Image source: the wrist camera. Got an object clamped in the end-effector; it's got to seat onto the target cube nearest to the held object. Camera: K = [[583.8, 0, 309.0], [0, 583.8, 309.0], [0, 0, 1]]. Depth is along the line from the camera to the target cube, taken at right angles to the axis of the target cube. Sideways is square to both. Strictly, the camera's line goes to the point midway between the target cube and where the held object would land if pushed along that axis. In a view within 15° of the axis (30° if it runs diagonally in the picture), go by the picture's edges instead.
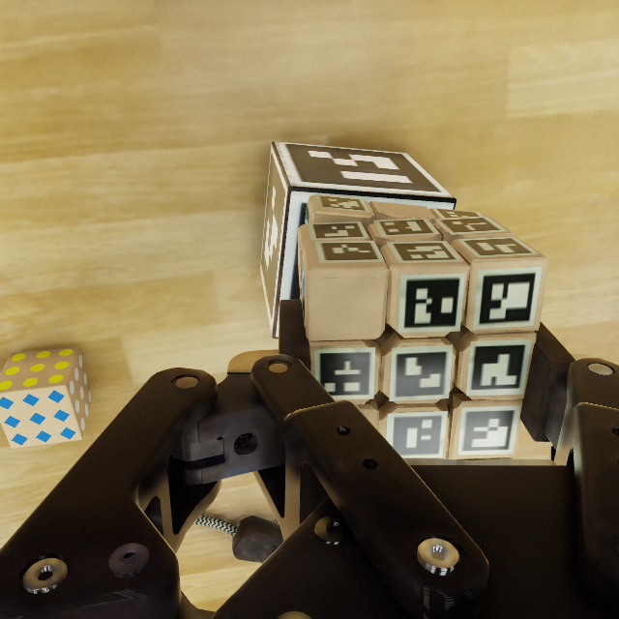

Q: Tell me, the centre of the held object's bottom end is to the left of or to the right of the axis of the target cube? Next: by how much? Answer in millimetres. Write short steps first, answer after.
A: Leading end at (384, 285), target cube at (361, 272)
Gap along the axis ≈ 8.6 mm
Pushed straight on, it lands at (377, 273)
Its miss has a component of 14.2 px to the right
Scale that way ≈ 2.94 px/mm
Offset = 14.2 / 2.94 = 4.8 mm
=> Right, 4.8 mm
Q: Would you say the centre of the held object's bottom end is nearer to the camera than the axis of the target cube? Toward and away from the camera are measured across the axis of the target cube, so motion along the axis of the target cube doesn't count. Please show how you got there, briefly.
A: Leading end at (384, 285), target cube at (361, 272)
Gap along the axis ≈ 8.6 mm
Pushed straight on, it lands at (377, 273)
Its miss has a component of 9.0 px further from the camera
Scale that way ≈ 2.52 px/mm
Offset = 9.0 / 2.52 = 3.6 mm
=> No
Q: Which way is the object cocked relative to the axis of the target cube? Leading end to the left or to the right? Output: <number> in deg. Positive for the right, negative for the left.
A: +4
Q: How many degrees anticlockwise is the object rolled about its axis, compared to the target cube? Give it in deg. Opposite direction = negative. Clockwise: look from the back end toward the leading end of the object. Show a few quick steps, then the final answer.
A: Across its leading end, its midline runs from (298, 277) to (468, 293)
Matched to the target cube, that would run from (298, 276) to (468, 293)
So it's rolled about 0°
=> 0
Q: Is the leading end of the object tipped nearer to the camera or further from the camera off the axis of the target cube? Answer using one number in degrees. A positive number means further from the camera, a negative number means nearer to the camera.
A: +8
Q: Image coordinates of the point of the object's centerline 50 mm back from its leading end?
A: (411, 360)
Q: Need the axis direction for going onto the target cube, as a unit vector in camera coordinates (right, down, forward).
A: [-0.15, -0.50, 0.85]
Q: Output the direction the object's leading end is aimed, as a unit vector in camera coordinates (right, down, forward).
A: [-0.02, -0.42, 0.91]
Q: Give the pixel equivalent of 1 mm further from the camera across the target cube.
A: 2.5
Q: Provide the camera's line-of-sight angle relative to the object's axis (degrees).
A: 24 degrees
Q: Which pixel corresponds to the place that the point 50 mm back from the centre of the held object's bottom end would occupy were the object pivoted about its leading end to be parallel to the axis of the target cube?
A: (434, 375)
